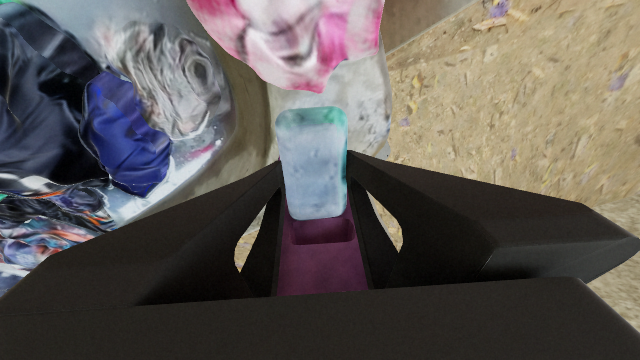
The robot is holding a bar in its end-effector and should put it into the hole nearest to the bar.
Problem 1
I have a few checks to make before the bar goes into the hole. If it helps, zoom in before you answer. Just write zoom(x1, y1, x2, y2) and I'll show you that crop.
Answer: zoom(210, 60, 450, 300)
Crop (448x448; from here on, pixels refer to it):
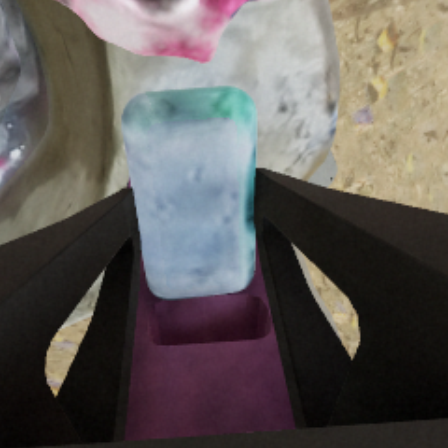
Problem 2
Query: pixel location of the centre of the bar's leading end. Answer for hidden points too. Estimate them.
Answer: (202, 289)
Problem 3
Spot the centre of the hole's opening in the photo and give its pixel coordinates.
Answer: (208, 318)
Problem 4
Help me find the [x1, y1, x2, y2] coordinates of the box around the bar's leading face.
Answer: [158, 276, 246, 303]
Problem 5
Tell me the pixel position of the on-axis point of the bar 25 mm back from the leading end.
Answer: (197, 222)
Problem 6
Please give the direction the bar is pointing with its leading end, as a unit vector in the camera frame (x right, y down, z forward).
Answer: [0.05, 0.88, 0.47]
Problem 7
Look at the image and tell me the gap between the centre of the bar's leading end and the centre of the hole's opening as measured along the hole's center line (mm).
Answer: 2.2
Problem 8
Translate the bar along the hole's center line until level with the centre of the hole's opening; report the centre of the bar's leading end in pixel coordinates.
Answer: (202, 293)
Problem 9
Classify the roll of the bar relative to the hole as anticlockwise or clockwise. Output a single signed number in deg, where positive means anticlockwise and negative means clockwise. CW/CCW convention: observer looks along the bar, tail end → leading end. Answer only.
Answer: 5
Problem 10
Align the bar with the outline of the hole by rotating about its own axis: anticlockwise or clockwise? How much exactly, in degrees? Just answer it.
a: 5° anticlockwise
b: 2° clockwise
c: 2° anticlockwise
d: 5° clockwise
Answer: d
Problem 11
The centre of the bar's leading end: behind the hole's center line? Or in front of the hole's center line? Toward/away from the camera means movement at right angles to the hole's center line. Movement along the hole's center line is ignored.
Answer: behind
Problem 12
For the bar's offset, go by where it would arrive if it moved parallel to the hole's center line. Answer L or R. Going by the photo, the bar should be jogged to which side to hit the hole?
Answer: R
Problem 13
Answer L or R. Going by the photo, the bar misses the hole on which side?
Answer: L
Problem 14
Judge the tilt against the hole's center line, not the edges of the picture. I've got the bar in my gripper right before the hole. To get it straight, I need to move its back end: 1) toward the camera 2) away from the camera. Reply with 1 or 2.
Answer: 1
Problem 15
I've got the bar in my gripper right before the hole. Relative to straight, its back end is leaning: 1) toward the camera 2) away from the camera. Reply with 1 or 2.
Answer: 2
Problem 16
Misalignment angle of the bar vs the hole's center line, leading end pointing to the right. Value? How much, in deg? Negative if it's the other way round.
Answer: 1
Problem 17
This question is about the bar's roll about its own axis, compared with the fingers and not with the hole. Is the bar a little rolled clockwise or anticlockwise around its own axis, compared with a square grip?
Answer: anticlockwise
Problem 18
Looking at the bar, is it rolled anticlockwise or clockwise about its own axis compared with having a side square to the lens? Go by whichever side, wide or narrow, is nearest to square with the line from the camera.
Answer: anticlockwise
